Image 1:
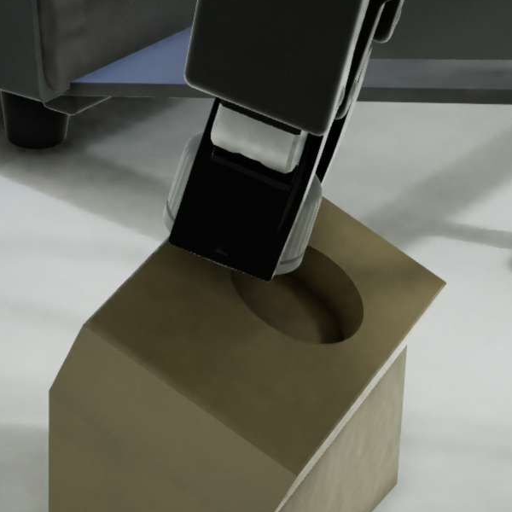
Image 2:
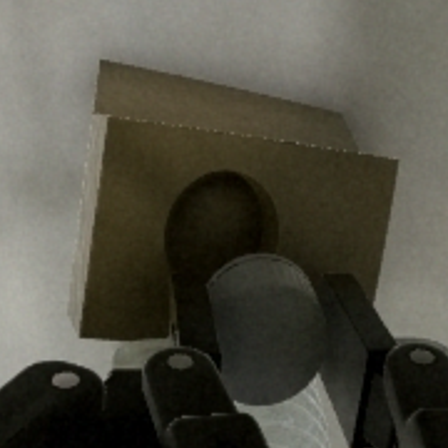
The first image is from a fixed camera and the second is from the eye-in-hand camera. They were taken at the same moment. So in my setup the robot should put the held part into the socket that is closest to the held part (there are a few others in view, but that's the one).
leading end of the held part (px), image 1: [232, 235]
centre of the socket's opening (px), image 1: [296, 288]
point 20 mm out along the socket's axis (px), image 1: [335, 223]
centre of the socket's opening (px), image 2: [222, 235]
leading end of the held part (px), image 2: [256, 314]
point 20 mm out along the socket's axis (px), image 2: [253, 253]
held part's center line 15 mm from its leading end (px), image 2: [266, 344]
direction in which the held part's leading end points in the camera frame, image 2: [0.02, -0.32, 0.95]
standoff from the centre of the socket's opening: 9 mm
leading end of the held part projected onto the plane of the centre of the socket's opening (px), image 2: [243, 304]
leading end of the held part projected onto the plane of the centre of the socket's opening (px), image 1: [217, 264]
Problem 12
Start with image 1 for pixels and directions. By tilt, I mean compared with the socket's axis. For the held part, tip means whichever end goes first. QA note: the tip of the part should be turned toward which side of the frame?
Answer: Left
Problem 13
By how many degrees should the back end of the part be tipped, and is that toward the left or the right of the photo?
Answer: 9°, toward the right.
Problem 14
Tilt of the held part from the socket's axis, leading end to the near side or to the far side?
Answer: near side
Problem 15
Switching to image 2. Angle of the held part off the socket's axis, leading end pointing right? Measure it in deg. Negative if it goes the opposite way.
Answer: 13
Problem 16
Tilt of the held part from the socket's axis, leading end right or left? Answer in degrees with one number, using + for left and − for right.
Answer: -13
